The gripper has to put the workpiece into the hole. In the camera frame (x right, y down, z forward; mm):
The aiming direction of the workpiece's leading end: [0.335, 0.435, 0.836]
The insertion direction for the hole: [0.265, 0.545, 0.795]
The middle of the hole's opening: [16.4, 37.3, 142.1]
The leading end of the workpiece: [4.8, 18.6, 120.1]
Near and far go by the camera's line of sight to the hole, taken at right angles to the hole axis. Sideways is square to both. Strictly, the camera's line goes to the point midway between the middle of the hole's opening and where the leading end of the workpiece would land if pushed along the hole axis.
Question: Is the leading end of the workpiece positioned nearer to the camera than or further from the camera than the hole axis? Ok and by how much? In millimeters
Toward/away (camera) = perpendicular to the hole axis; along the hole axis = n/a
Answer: further, 4.2 mm
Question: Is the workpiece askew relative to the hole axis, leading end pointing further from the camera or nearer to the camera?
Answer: further
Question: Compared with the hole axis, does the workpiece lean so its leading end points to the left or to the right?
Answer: right
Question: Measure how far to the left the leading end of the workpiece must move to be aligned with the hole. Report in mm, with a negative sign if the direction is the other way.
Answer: -2.1
